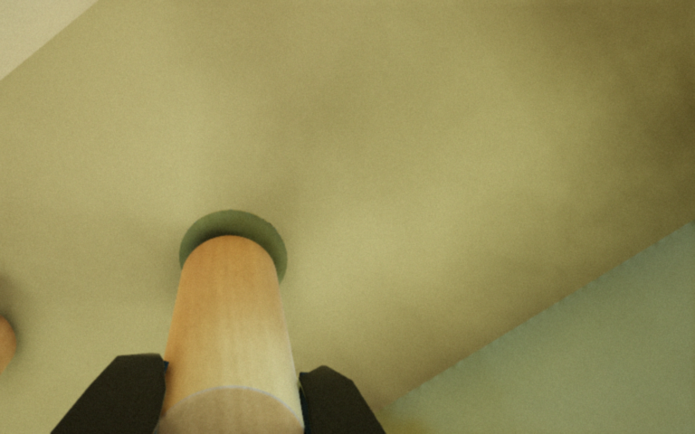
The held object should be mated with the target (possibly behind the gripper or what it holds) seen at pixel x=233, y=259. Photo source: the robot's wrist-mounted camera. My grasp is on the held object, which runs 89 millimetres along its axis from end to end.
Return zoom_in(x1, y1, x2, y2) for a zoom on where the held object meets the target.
zoom_in(20, 24, 430, 434)
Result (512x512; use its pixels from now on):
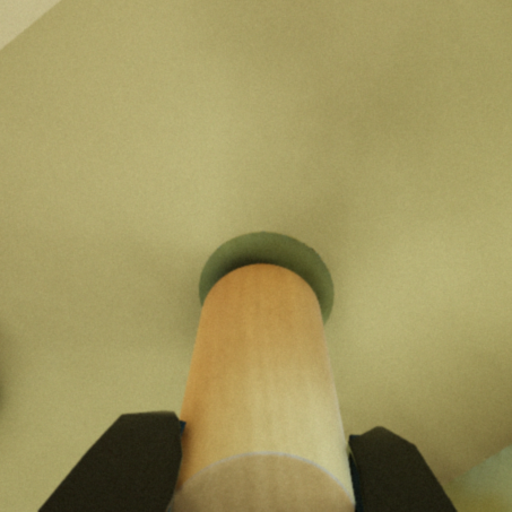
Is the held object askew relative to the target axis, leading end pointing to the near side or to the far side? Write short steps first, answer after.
If it were straight, the held object would be seen about 29° from end-on
It's seen about 21° from end-on
Its back end leans 29 - 21 = 8° to the near side, so its leading end points to the far side
So: far side
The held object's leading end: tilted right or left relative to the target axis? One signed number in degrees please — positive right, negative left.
-5
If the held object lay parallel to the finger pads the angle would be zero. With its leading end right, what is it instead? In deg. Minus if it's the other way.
0
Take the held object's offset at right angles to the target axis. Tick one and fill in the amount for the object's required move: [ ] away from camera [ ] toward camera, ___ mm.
Toward camera, 3.6 mm
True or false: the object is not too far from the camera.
False
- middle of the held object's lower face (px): (261, 319)
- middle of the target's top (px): (266, 294)
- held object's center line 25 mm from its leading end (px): (261, 360)
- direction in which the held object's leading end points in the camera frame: [-0.17, -0.27, 0.95]
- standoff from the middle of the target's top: 6.7 mm
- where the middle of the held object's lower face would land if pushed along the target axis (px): (264, 306)
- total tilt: 10°
